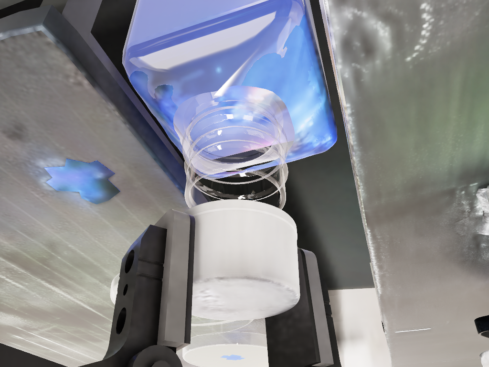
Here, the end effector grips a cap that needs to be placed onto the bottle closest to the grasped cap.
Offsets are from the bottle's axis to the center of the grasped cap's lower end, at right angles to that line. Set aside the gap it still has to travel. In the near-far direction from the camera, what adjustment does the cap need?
Move it nearer the camera.
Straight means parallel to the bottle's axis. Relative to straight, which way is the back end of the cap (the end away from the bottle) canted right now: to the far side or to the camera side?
Far side
